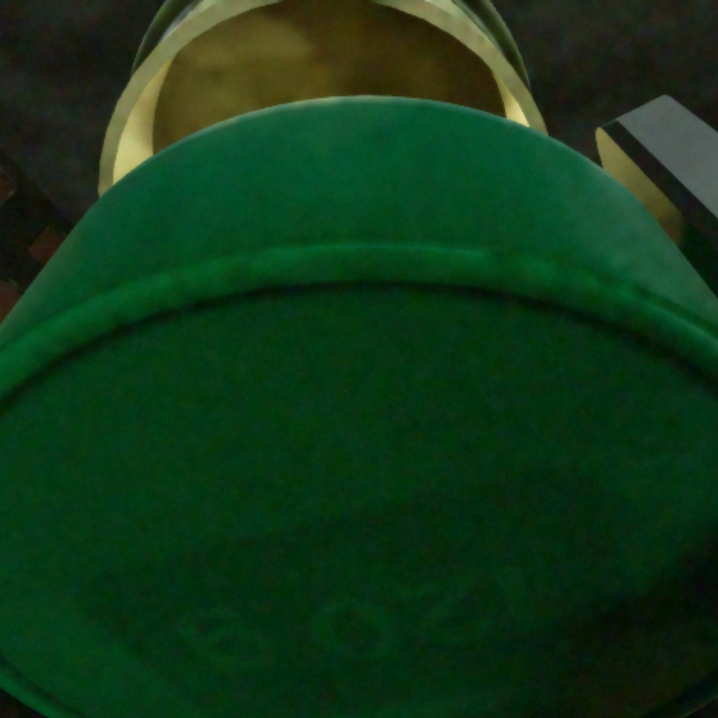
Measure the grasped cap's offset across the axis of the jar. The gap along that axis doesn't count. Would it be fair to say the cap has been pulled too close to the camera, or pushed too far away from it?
pushed

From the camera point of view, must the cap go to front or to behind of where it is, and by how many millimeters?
To front, 7 mm

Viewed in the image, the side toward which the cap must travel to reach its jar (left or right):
Left

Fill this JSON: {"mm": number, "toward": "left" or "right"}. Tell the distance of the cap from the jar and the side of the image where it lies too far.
{"mm": 4, "toward": "right"}

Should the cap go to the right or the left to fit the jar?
It should go to the left.

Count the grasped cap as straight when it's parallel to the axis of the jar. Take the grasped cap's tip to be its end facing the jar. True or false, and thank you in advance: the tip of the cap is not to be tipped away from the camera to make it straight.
True

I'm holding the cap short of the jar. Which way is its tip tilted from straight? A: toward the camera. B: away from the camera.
B

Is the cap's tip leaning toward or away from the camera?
It's leaning away from the camera.

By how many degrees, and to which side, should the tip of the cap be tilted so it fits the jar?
2° to the left

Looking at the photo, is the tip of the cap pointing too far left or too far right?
It's pointing too far right.
